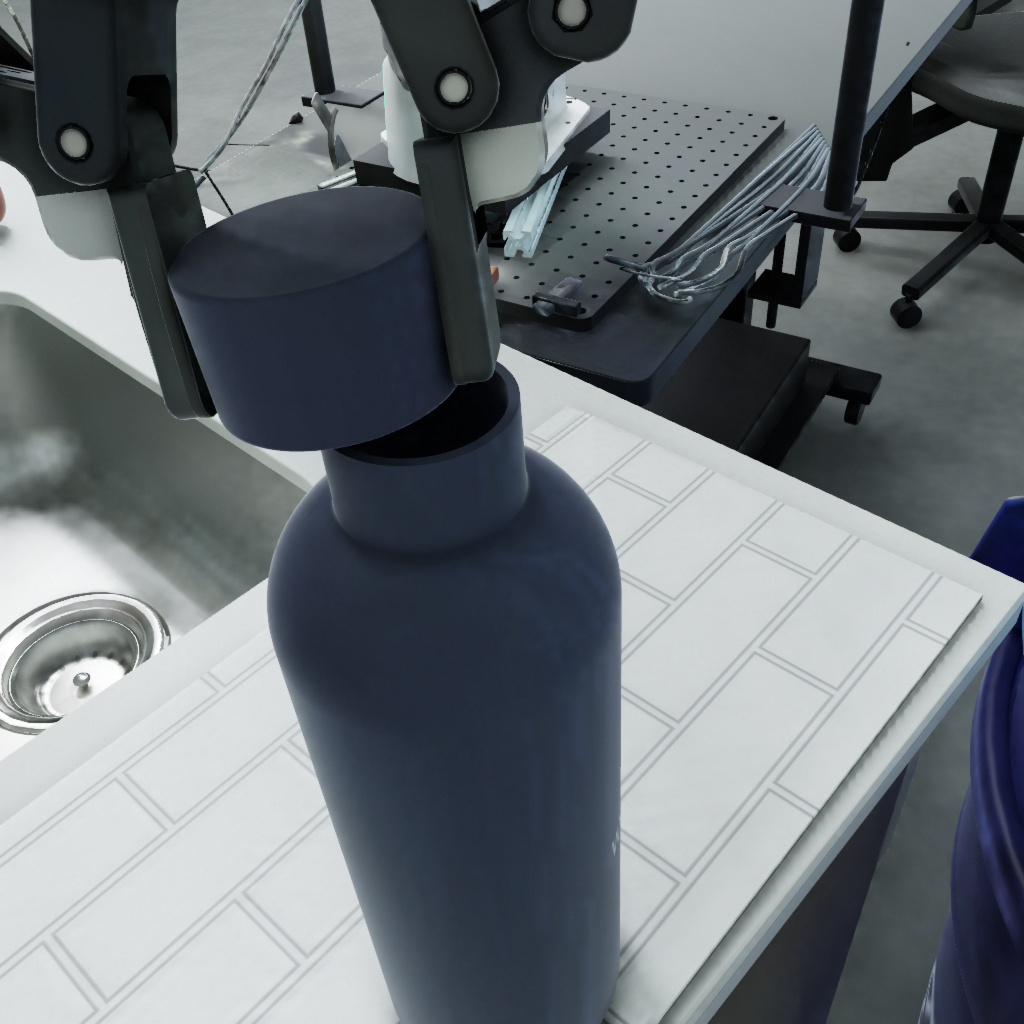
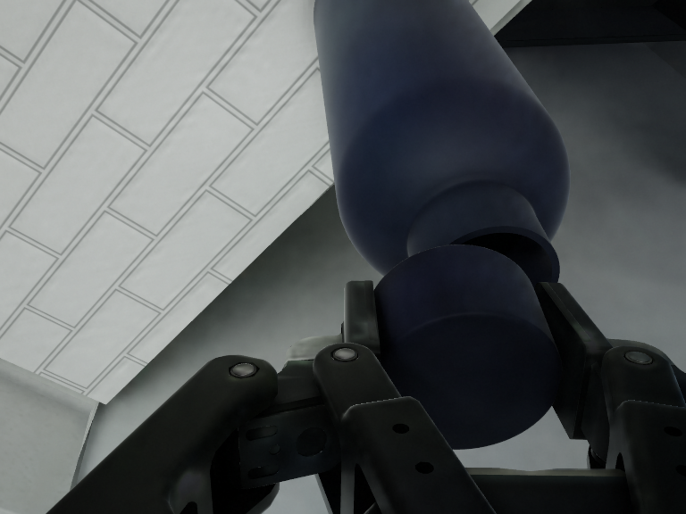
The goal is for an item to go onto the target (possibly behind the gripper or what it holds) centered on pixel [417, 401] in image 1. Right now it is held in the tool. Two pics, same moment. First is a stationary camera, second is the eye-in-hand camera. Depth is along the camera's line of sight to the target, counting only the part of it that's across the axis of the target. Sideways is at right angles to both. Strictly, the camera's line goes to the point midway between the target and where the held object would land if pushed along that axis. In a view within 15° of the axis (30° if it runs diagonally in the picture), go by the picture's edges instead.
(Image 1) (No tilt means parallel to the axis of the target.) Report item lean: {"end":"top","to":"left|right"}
{"end":"top","to":"left"}

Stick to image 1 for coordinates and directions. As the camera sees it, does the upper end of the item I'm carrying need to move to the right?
Yes

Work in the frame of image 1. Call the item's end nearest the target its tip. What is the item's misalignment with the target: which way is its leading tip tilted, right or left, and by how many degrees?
Right, 4 degrees

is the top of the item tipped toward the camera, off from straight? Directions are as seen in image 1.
no

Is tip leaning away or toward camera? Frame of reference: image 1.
toward

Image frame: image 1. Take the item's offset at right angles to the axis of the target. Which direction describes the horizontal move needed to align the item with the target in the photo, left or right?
Right

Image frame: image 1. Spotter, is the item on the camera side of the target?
Yes

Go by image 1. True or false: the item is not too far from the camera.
True

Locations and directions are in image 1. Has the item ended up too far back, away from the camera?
No
